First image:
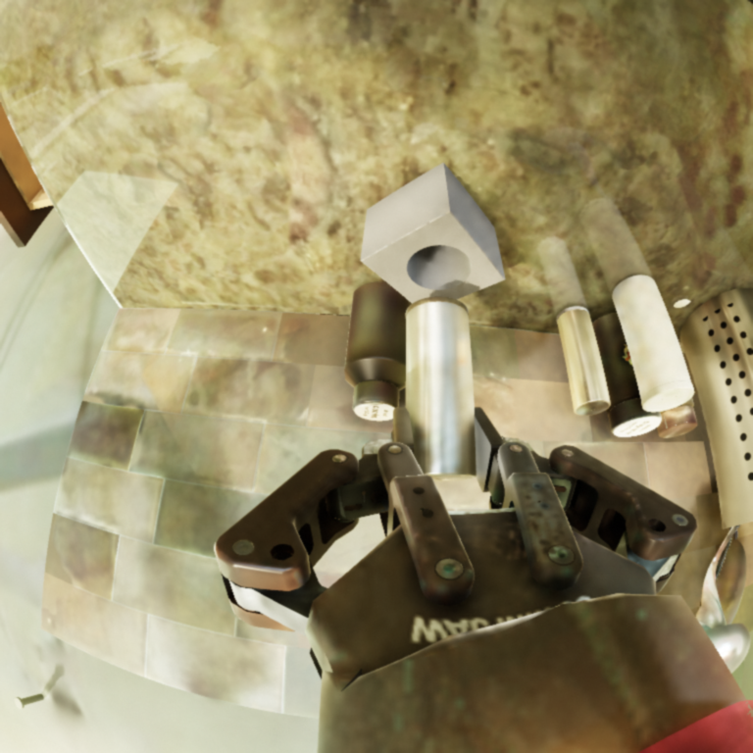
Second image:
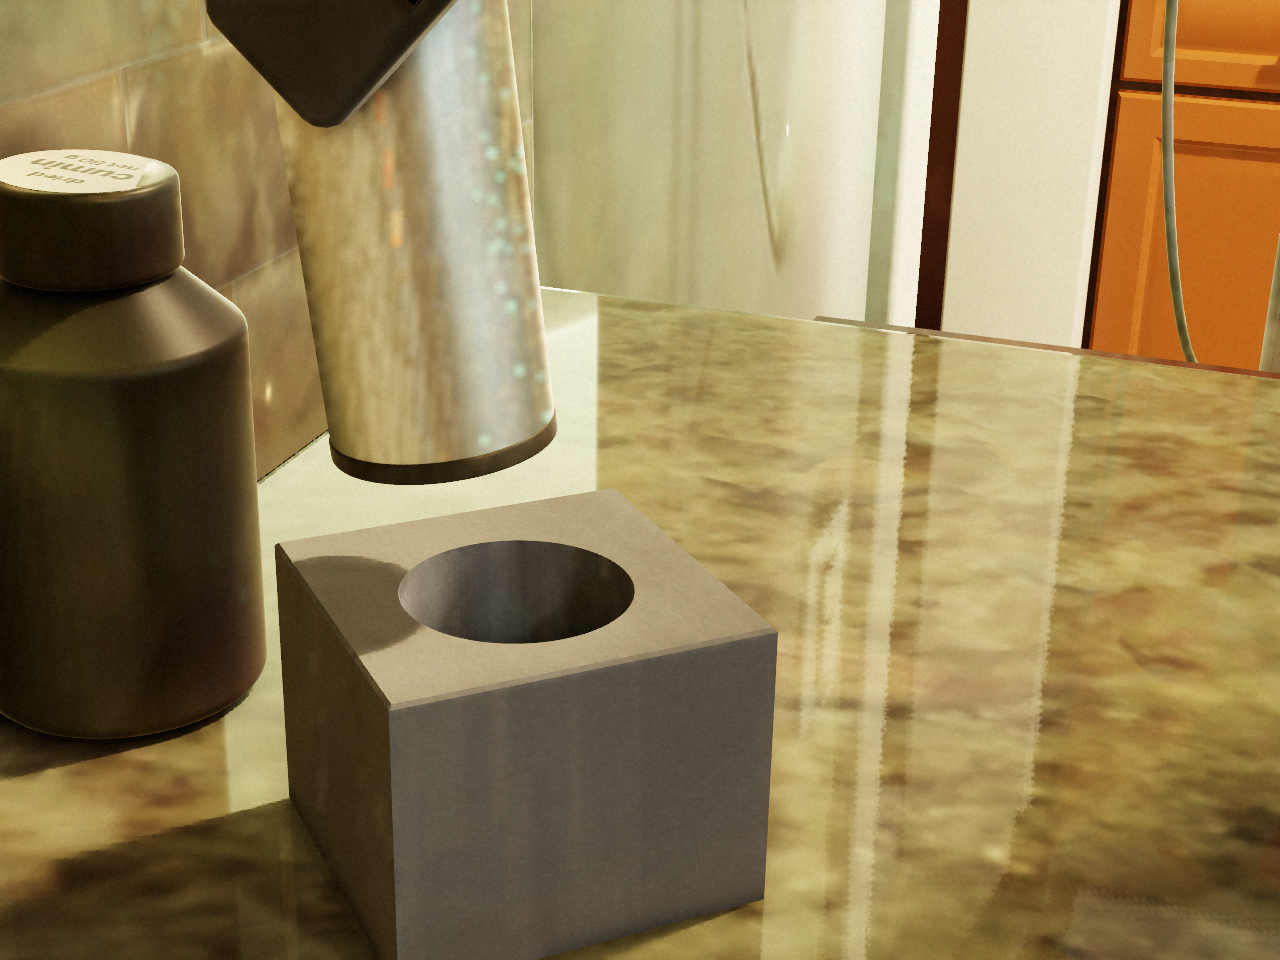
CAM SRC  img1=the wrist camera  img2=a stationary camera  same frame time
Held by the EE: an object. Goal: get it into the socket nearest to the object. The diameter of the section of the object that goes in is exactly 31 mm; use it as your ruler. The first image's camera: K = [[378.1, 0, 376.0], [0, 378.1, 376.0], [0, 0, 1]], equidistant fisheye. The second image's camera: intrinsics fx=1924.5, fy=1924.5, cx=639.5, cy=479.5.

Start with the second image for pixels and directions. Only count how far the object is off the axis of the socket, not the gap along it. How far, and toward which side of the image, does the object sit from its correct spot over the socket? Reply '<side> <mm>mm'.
left 9.6mm

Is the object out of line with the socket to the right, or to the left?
left

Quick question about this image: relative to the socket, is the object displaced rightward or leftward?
It's displaced leftward.

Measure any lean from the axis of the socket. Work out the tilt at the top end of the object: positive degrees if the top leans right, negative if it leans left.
-7°

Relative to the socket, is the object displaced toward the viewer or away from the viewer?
Away from the viewer

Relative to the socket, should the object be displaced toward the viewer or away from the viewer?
Toward the viewer

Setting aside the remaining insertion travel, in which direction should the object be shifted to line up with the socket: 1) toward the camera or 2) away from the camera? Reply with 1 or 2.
1
